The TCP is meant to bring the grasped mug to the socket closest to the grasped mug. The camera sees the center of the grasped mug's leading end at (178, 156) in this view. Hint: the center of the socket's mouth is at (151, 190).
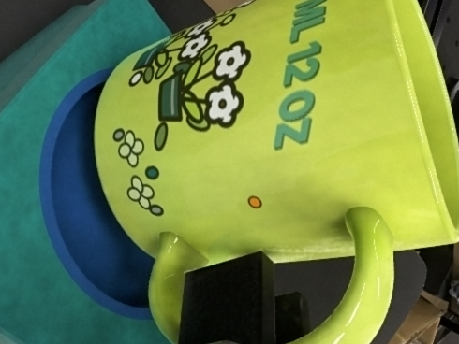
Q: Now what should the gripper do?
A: Move the grasped mug 10 mm down in the image and 11 mm towards the camera. Then guide it straight in.
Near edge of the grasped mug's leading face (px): (94, 170)
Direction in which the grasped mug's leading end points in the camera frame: [-0.80, 0.23, 0.55]
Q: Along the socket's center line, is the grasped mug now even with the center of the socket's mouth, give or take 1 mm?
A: No
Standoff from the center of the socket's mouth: 7 mm
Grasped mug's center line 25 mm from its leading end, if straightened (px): (231, 142)
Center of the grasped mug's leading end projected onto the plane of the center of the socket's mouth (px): (165, 159)
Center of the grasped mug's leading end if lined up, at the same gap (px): (164, 187)
